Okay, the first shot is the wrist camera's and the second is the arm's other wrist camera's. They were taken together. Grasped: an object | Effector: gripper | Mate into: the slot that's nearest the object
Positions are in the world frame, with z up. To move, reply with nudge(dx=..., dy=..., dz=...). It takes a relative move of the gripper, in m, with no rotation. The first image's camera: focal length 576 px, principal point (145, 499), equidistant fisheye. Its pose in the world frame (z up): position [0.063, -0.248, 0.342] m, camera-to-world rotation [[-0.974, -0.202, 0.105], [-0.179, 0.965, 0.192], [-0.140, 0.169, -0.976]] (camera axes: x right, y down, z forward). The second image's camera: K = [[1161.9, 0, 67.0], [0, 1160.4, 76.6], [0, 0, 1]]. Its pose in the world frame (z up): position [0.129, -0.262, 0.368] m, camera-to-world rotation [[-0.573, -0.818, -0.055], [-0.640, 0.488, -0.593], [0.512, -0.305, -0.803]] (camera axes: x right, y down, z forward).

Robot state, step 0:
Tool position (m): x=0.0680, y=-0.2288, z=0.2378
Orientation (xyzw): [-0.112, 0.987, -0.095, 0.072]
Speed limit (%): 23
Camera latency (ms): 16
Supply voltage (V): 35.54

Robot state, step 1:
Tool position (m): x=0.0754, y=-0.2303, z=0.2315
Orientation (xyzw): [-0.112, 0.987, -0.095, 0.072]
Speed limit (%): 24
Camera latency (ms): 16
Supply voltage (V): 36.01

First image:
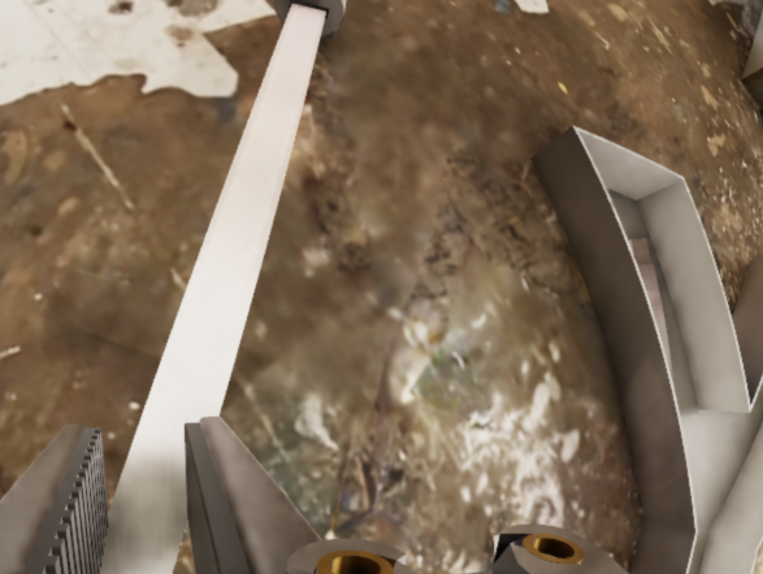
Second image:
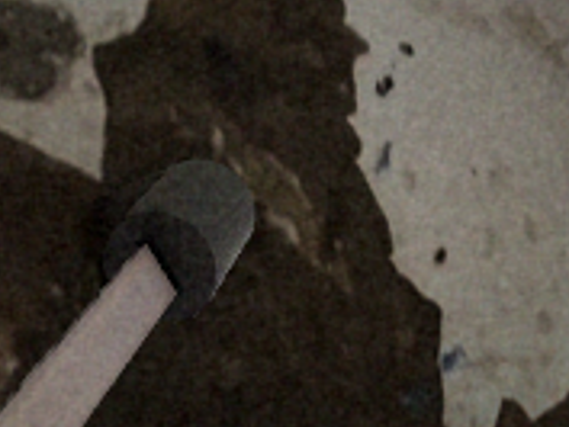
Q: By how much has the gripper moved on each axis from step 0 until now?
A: x=0.0074, y=-0.0015, z=-0.0063
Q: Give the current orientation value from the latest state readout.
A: [-0.112, 0.987, -0.095, 0.072]
